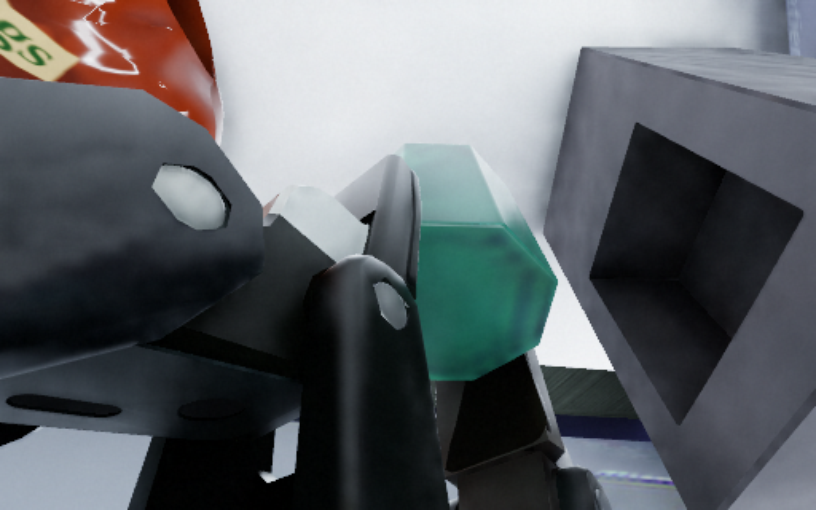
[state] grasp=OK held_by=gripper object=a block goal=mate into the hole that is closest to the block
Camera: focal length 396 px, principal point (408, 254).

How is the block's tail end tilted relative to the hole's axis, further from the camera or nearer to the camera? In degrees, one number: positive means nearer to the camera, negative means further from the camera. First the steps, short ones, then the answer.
If it were straight, the block would be seen about 76° from end-on
It's seen about 72° from end-on
Its tail end leans 76 - 72 = 4° nearer to the camera, so its leading end points further from the camera
Answer: 4

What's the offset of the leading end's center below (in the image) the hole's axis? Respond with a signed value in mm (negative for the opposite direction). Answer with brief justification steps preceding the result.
Leading end at (521, 254), hole at (655, 258)
Gap along the axis ≈ 21.4 mm
Pushed straight in, it lands at (618, 256)
Its miss has a component of 0.6 px toward the top of the picture
Scale that way ≈ 4.89 px/mm
Offset = 0.6 / 4.89 = 0.1 mm
Answer: -0.1

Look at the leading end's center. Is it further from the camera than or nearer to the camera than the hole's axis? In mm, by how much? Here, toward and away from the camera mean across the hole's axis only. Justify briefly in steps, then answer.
Leading end at (521, 254), hole at (655, 258)
Gap along the axis ≈ 21.4 mm
Pushed straight in, it lands at (618, 256)
Its miss has a component of 36.4 px further from the camera
Scale that way ≈ 2.66 px/mm
Offset = 36.4 / 2.66 = 13.7 mm
Answer: further, 13.7 mm

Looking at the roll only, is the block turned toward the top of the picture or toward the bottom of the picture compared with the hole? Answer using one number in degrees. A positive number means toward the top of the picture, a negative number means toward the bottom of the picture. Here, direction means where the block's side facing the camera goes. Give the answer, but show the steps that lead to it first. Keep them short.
Across its leading end, its midline runs from (514, 286) to (529, 218)
Matched to the hole, that would run from (514, 287) to (529, 218)
So it's rolled about 1° toward the bottom of the picture
Answer: -1
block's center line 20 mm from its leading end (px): (432, 252)
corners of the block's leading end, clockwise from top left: (508, 181), (561, 275), (538, 351), (497, 242)
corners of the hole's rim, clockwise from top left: (635, 120), (807, 212), (679, 428), (588, 278)
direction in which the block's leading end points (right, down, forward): [1.00, 0.02, 0.03]
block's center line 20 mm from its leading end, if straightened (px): (432, 253)
